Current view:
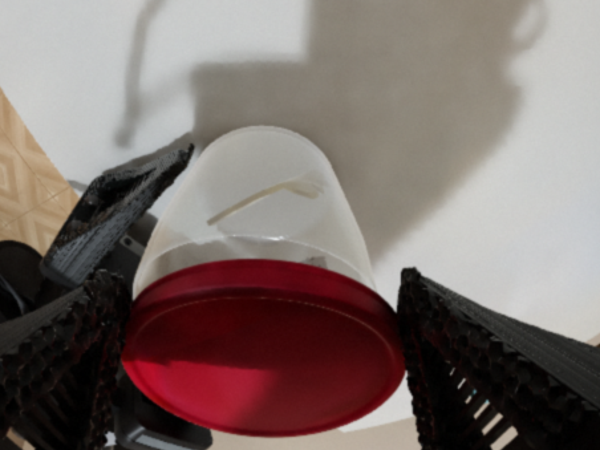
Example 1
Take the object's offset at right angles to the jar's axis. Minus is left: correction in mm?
-4.1 mm
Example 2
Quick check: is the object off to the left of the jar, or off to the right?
It's off to the right.
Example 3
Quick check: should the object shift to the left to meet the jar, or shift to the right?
It should shift to the left.
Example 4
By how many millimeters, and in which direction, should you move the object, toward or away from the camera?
4.2 mm toward the camera
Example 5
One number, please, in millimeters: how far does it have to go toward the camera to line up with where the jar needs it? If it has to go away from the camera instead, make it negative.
+4.2 mm
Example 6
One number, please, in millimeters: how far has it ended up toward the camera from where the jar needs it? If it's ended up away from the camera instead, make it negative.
-4.2 mm
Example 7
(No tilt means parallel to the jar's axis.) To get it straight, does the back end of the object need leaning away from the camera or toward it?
Away from the camera
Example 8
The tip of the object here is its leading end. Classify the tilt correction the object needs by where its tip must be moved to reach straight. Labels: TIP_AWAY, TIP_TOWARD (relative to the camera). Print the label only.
TIP_TOWARD
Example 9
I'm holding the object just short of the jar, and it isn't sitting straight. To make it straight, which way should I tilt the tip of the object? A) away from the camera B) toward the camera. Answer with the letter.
B
